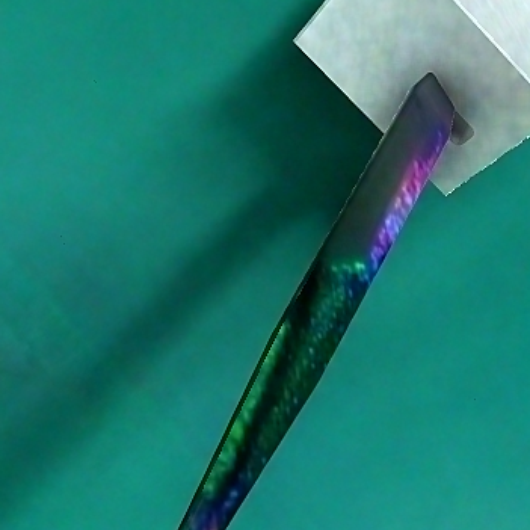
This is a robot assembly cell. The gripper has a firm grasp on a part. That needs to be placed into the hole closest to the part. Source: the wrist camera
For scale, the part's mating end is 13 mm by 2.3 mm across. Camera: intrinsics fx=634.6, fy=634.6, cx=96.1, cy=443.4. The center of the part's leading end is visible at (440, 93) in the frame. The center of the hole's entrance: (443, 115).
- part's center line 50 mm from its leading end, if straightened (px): (367, 229)
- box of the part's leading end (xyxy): [424, 70, 455, 115]
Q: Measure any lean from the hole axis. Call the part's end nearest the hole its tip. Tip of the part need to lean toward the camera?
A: No
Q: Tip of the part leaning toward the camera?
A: Yes
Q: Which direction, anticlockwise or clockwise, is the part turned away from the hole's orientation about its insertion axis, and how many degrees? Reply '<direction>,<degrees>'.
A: clockwise,11
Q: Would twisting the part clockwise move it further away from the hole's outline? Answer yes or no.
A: Yes
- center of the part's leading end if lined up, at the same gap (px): (441, 117)
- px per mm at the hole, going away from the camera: 5.2
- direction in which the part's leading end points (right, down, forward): [0.51, -0.75, 0.42]
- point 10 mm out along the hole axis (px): (431, 138)
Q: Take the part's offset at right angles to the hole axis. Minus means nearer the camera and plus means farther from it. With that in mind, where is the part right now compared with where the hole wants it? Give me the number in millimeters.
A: -4.3 mm
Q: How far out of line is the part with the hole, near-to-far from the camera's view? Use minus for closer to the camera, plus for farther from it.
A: -4.3 mm
